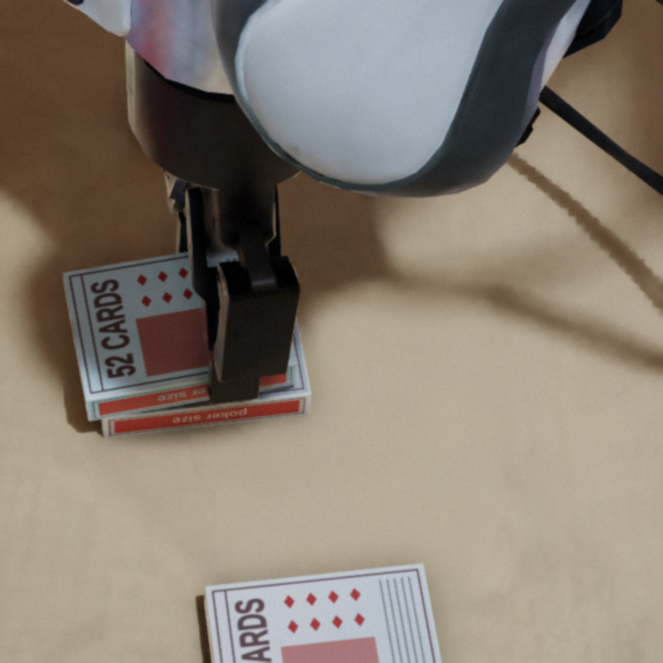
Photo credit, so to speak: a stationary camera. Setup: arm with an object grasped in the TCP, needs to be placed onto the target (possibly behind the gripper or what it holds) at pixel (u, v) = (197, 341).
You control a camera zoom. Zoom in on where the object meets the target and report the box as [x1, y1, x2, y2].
[0, 200, 410, 610]
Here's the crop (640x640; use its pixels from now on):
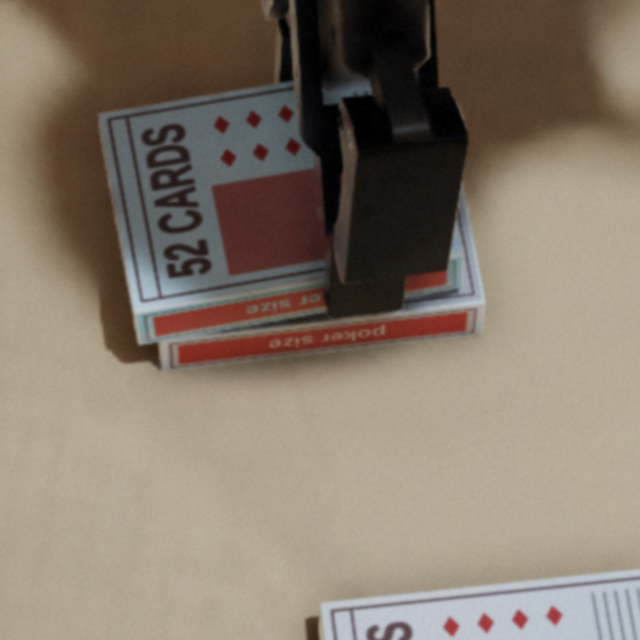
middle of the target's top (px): (307,220)
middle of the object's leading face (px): (281,217)
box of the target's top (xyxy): [132, 106, 487, 341]
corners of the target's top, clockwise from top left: (132,140), (449,106), (487,303), (157,341)
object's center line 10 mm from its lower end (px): (279,198)
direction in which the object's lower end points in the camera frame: [-0.02, 0.53, 0.85]
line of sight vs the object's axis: 32°
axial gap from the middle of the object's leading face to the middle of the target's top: 3.0 mm
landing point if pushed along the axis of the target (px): (281,223)

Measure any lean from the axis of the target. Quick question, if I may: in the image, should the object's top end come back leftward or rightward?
It should come back 2° rightward.

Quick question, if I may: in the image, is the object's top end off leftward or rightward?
It is off 2° leftward.

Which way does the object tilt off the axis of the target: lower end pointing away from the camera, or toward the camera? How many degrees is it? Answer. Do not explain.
0°

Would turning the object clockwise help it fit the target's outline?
Yes.

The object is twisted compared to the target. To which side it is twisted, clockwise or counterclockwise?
Counterclockwise

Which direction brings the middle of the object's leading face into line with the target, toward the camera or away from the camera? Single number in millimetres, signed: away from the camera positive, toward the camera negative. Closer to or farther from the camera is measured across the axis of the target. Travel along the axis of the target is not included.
0.8

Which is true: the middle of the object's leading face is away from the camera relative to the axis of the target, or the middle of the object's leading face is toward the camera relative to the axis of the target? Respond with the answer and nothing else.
toward
